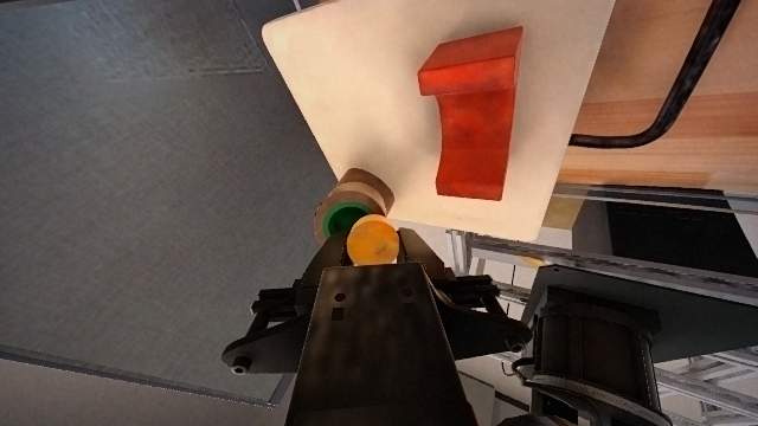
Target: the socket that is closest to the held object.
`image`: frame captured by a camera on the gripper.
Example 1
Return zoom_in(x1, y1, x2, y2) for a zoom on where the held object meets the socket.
zoom_in(270, 150, 420, 300)
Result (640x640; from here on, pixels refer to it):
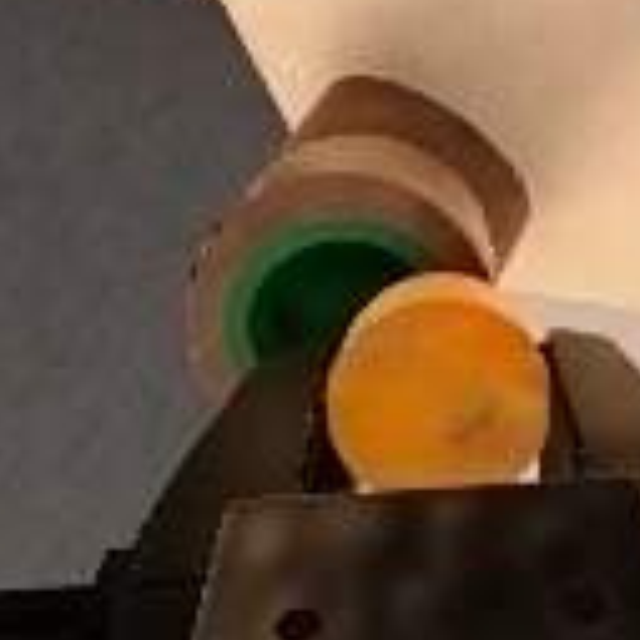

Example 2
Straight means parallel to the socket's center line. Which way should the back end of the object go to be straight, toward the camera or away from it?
Away from the camera, by 10.4°.

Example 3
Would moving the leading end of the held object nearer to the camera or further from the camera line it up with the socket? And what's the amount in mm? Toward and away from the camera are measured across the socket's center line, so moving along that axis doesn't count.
nearer, 1 mm
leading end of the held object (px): [438, 361]
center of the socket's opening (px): [342, 327]
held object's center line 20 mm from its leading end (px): [439, 396]
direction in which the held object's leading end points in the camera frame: [-0.03, -0.12, 0.99]
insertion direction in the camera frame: [-0.01, -0.30, 0.95]
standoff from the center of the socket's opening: 5 mm
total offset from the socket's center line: 15 mm
